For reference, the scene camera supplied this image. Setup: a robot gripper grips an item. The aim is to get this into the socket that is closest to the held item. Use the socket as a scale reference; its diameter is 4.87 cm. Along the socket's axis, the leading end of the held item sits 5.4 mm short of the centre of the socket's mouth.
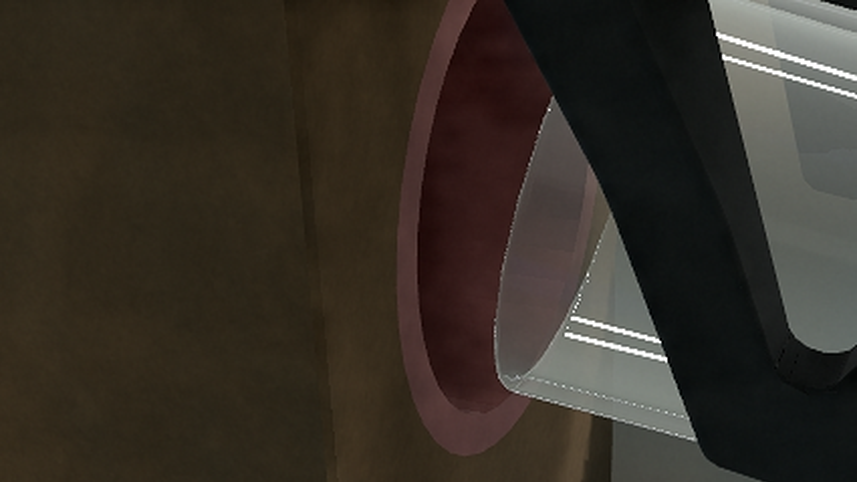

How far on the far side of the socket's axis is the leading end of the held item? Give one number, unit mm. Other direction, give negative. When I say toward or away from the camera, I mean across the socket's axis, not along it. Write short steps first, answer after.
Leading end at (578, 177), socket at (513, 189)
Gap along the axis ≈ 5.4 mm
Pushed straight in, it lands at (530, 172)
Its miss has a component of 13.8 px to the far side
Scale that way ≈ 3.2 px/mm
Offset = 13.8 / 3.2 = 4.3 mm
Answer: 4.3

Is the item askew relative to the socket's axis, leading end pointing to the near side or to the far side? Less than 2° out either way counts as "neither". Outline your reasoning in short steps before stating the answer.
If it were straight, the item would be seen about 72° from end-on
It's seen about 78° from end-on
Its back end leans 78 - 72 = 6° to the far side, so its leading end points to the near side
Answer: near side

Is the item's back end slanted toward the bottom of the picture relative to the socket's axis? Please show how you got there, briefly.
Leading end at (578, 177)
20 mm back along its center line: (767, 230)
If it were straight, that would be at (772, 198)
The difference has a component of 31.9 px toward the bottom of the picture
At about 10.04 px/mm, that's 31.9 / 10.04 = 3.2 mm
Its back end leans asin(3.2 / 20) = 9° that way, so its leading end points toward the top of the picture
Answer: yes
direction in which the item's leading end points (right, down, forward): [-0.86, -0.32, 0.39]
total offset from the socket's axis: 4.7 mm
